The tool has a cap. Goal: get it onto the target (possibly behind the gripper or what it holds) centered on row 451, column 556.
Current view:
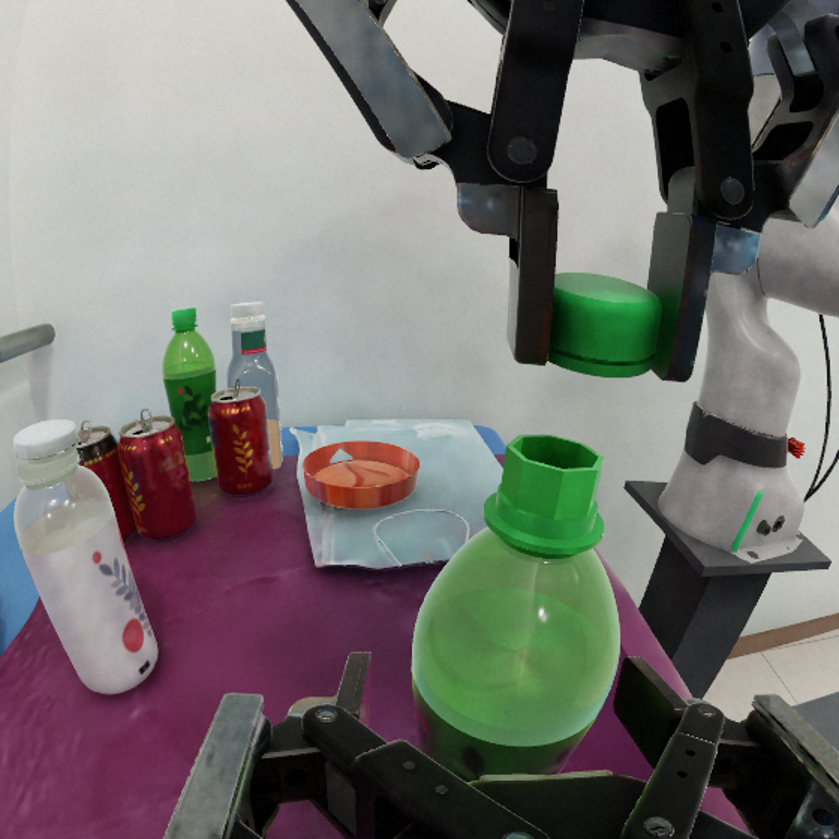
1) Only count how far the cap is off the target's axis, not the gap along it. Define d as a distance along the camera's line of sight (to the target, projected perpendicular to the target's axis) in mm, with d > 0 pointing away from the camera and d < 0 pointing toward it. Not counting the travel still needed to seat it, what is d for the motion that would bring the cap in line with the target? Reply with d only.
-8.2
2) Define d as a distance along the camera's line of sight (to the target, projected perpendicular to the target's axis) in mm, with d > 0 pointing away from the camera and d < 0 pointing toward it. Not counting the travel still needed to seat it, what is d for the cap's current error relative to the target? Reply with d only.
8.2
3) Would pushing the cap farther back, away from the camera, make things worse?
Yes
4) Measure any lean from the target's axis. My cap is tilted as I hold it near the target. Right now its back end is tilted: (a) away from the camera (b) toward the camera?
b
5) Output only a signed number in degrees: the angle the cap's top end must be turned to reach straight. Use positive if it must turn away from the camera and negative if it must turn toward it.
14.3
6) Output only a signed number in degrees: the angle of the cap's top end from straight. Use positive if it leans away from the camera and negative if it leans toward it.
-14.3
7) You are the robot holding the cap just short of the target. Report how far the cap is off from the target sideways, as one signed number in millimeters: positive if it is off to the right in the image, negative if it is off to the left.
+4.9 mm
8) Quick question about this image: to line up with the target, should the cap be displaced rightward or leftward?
It should be displaced leftward.
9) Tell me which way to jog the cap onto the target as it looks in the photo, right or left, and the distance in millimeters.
Left, 4.9 millimeters
